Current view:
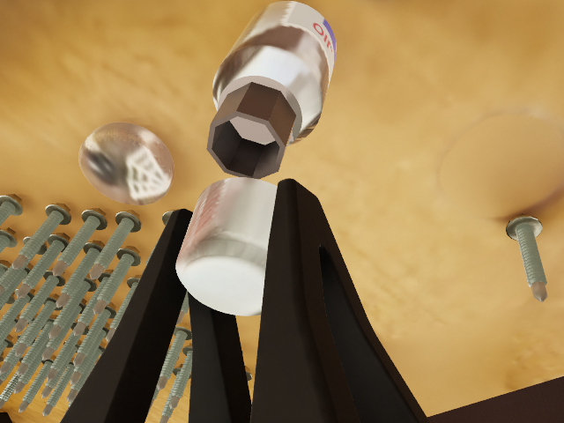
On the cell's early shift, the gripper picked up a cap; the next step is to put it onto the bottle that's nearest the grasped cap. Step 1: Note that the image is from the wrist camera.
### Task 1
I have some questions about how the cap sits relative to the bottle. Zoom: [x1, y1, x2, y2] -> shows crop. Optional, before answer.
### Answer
[120, 0, 430, 310]
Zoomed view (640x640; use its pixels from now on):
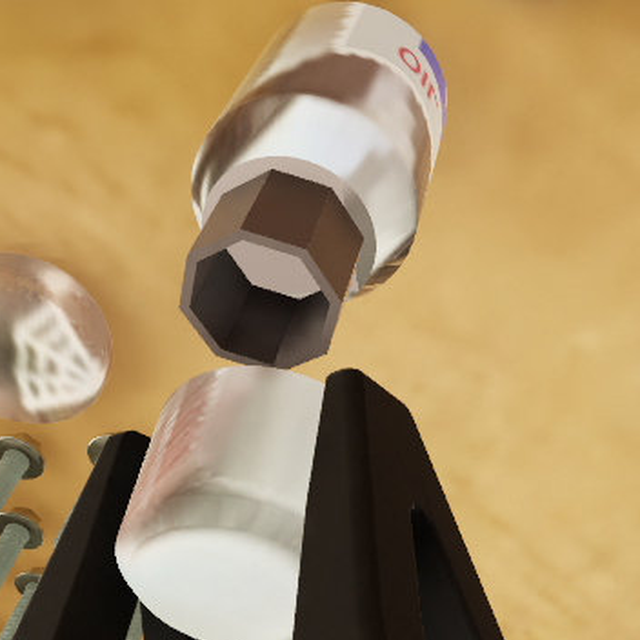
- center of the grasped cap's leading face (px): (272, 449)
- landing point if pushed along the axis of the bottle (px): (307, 351)
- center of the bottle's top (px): (258, 305)
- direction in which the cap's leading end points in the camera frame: [0.16, -0.72, 0.68]
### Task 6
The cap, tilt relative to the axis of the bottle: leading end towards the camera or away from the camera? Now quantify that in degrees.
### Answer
towards, 5°
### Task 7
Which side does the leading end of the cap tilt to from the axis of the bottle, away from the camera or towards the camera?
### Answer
towards
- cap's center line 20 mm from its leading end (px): (233, 589)
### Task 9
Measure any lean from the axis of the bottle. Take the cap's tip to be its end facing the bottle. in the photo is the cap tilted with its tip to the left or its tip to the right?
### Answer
left
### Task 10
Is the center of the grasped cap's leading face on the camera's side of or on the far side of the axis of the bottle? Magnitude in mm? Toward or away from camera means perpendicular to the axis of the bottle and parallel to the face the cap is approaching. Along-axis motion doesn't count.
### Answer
far side, 4 mm
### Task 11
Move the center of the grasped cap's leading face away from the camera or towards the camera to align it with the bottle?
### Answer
towards
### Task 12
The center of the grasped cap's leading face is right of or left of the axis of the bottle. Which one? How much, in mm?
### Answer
right, 8 mm
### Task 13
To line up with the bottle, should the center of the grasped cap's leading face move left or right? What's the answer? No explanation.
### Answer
left
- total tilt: 6°
